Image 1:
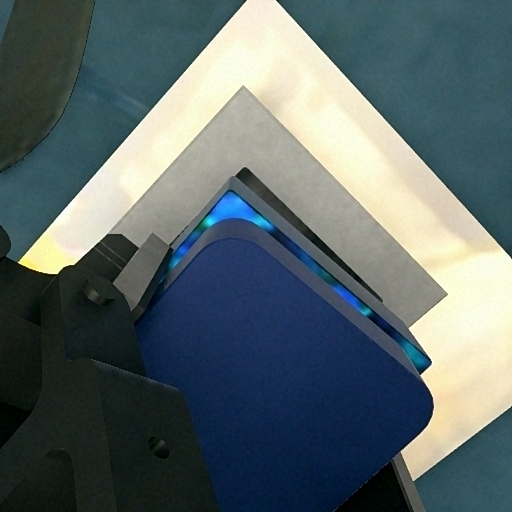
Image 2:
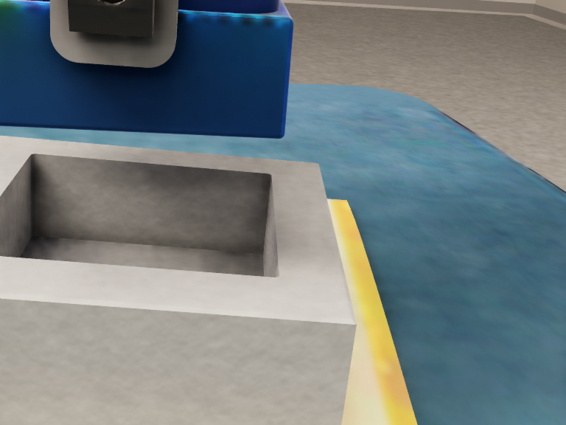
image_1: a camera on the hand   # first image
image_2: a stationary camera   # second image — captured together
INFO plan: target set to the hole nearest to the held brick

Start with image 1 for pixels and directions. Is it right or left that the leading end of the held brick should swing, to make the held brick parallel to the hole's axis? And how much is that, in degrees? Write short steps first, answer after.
Leading end at (245, 333)
30 mm back along its center line: (245, 391)
If it were straight, that would be at (244, 395)
The difference has a component of 1.2 px right
At about 4.47 px/mm, that's 1.2 / 4.47 = 0.3 mm
Its back end leans asin(0.3 / 30) = 1° that way, so its leading end points left
So: 1° right
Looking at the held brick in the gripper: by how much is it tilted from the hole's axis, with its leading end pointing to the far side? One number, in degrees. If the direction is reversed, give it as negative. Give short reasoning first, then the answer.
Leading end at (245, 333)
30 mm back along its center line: (245, 391)
If it were straight, that would be at (244, 395)
The difference has a component of 3.4 px to the near side
At about 3.86 px/mm, that's 3.4 / 3.86 = 0.9 mm
Its back end leans asin(0.9 / 30) = 2° that way, so its leading end points to the far side
So: 2
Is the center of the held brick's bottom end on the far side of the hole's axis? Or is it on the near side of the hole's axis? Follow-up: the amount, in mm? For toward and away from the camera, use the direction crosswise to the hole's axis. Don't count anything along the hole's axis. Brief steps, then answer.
Image 1: leading end at (245, 333), hole at (247, 303)
Image 2: leading end at (132, 90), hole at (139, 207)
Let g be the gap along the axis, d the offset away from image 1's camera, and s the offset to the right in image 1
s ≈ -0.4 mm
In image 1 it looks 8.4 mm out along the axis: 0.4 g + 0.92 d = 8.4
In image 2 it looks 26.2 mm out along the axis: 0.93 g + 0.22 d + 0.3 s = 26.2
Solving: g = 29.1 mm, d = -3.5 mm
So: 3.5 mm to the near side
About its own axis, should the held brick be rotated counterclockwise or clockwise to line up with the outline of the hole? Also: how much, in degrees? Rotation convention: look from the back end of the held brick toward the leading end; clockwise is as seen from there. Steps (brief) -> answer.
Across its leading end, its midline runs from (156, 263) to (327, 397)
Matched to the hole, that would run from (160, 258) to (323, 401)
So it's rolled about 3° counterclockwise
So: 3° clockwise
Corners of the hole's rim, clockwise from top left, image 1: (244, 165), (384, 301), (250, 419), (110, 305)
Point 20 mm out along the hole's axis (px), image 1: (247, 330)
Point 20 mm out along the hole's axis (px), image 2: (142, 127)
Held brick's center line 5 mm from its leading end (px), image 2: (133, 68)
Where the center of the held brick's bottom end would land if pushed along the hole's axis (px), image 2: (127, 210)
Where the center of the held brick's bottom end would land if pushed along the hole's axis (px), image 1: (246, 293)
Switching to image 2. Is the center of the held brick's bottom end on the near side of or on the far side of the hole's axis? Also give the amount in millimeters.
2.5 mm to the near side
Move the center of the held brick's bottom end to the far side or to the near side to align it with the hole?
Far side
